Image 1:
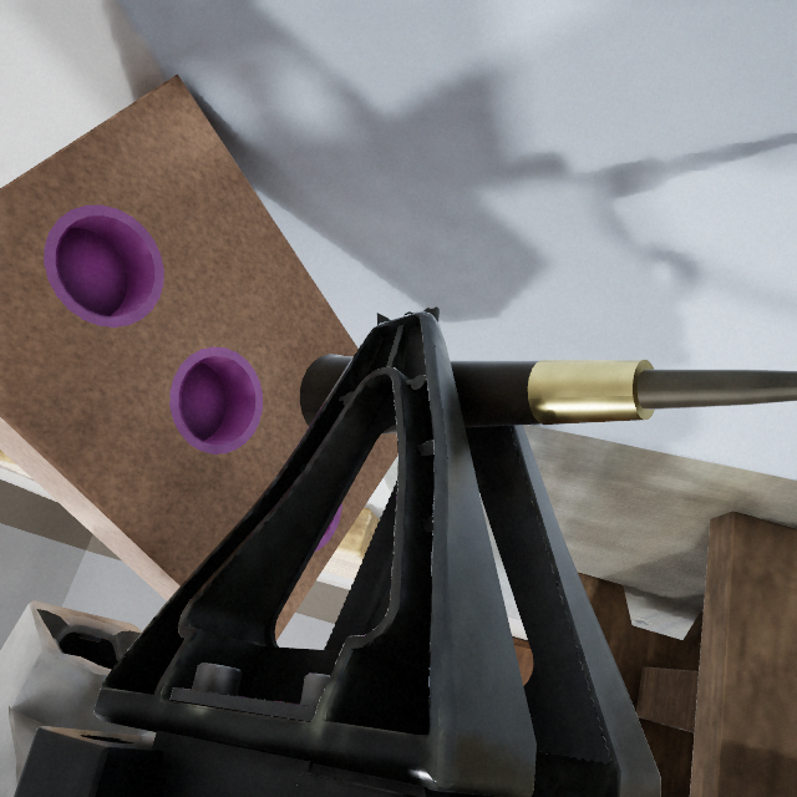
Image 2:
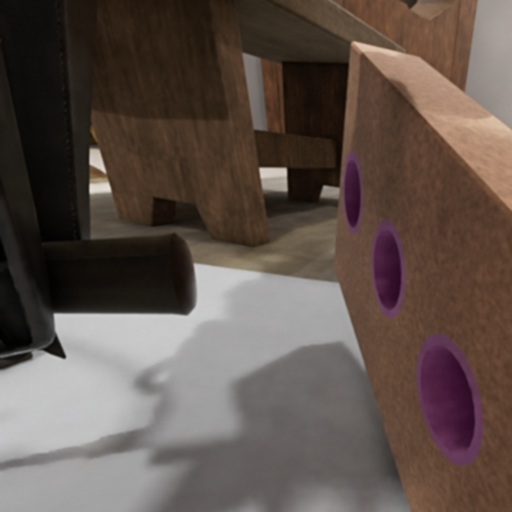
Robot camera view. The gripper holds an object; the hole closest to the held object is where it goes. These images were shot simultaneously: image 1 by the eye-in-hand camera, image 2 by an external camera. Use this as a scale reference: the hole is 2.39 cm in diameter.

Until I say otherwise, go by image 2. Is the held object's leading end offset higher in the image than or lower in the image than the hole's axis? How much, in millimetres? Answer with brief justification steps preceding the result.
Leading end at [192, 274], hole at [386, 270]
Gap along the axis ≈ 48.6 mm
Pushed straight in, it lands at [390, 266]
Its miss has a component of 3.6 px up in the image
Scale that way ≈ 3.45 px/mm
Offset = 3.6 / 3.45 = 1.0 mm
So: 1.0 mm higher

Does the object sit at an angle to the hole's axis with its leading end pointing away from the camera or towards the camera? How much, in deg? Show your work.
If it were straight, the object would be seen about 99° from end-on
It's seen about 99° from end-on
Its rear end leans 99 - 99 = 0°
So: 0 deg

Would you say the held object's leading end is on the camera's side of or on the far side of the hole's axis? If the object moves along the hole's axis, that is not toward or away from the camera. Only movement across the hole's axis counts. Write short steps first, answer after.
Image 2: leading end at [192, 274], hole at [386, 270]
Image 1: leading end at [327, 397], hole at [219, 400]
Let g be the gap along the axis, d the offset away from image 2's camera, and s the offset downward in image 2
s ≈ -1.0 mm
In image 2 it looks 44.3 mm out along the axis: 0.94 g + 0.34 d = 44.3
In image 1 it looks 22.8 mm out along the axis: 0.55 g + 0.83 d + 0.12 s = 22.8
Solving: g = 48.8 mm, d = -4.8 mm
So: camera's side
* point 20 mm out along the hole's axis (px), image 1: [263, 398]
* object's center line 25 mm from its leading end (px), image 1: [412, 395]
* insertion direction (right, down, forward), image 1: [-0.74, 0.03, 0.67]
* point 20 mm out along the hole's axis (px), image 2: [317, 273]
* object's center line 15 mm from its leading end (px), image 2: [109, 277]
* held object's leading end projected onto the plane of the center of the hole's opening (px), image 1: [204, 402]
